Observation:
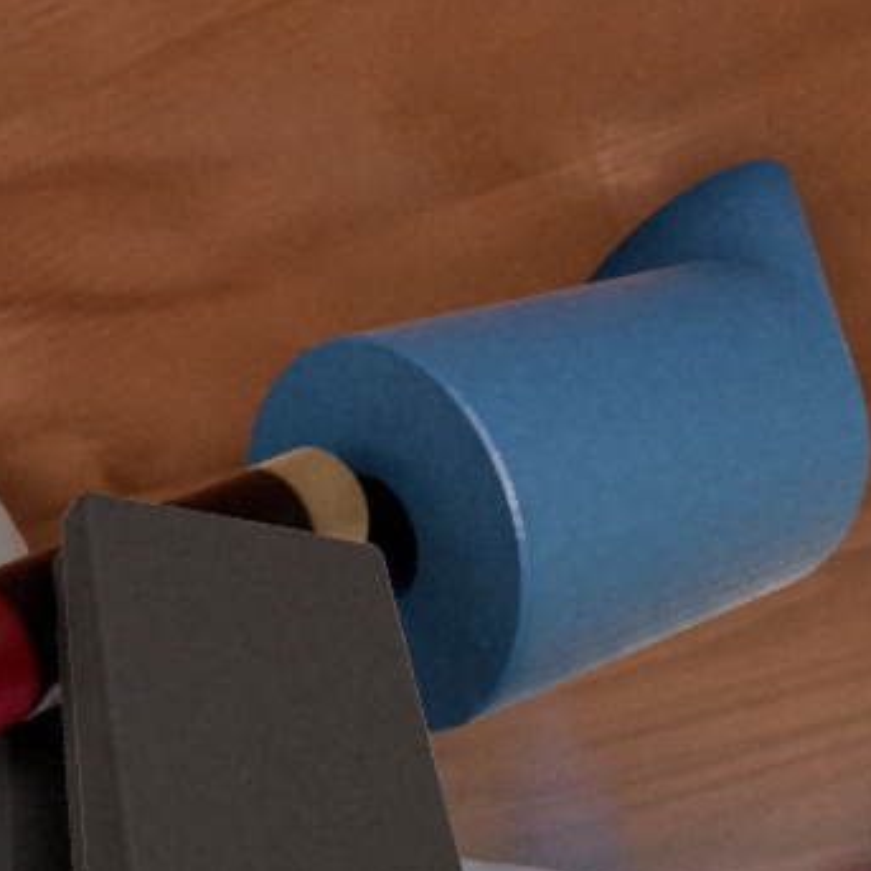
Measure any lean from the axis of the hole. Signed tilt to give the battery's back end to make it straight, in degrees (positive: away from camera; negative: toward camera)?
+6°
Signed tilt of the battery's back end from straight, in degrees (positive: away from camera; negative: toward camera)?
-6°
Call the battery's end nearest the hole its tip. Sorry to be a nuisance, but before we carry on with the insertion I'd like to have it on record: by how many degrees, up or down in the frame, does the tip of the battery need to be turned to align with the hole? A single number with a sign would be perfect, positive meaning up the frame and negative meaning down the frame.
-5°
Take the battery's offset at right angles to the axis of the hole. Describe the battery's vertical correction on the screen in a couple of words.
Move it down
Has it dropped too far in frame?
No
